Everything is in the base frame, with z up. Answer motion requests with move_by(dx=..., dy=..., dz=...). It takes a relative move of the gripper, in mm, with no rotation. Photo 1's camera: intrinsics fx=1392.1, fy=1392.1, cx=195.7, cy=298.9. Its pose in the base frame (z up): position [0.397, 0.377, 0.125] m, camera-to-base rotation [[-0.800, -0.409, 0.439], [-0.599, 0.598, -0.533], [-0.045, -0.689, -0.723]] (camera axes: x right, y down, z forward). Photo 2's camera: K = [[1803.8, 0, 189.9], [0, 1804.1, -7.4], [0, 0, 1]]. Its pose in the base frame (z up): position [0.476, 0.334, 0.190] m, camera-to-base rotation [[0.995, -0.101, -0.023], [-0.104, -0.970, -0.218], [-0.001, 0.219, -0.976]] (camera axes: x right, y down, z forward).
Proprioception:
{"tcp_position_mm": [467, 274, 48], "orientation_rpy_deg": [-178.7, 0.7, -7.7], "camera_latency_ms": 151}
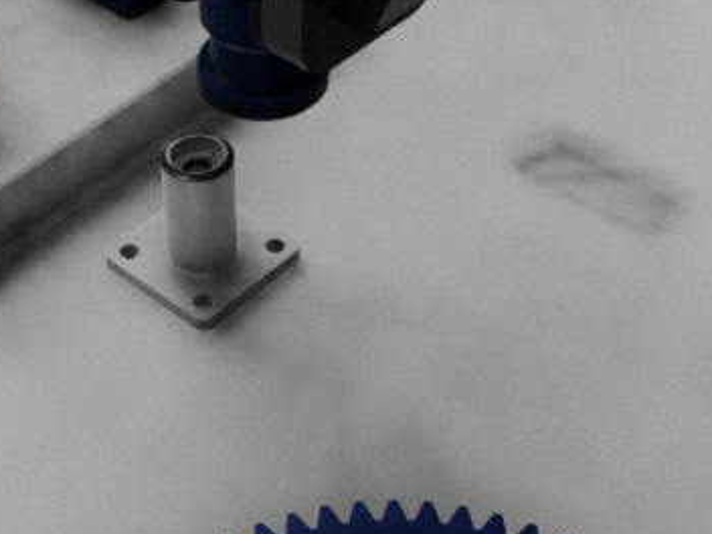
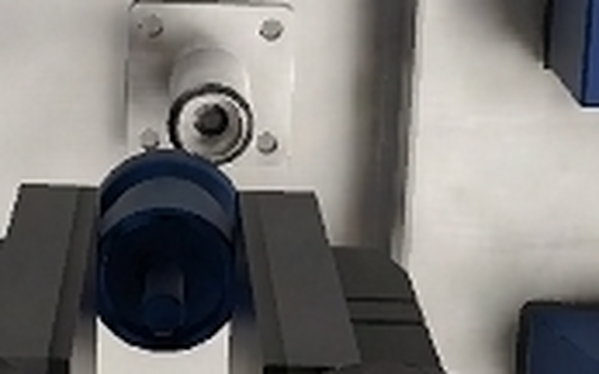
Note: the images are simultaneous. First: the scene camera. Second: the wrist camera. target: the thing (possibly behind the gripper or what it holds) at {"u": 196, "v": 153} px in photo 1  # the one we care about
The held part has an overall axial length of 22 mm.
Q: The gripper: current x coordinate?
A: 467

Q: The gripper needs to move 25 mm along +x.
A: move_by(dx=25, dy=0, dz=0)
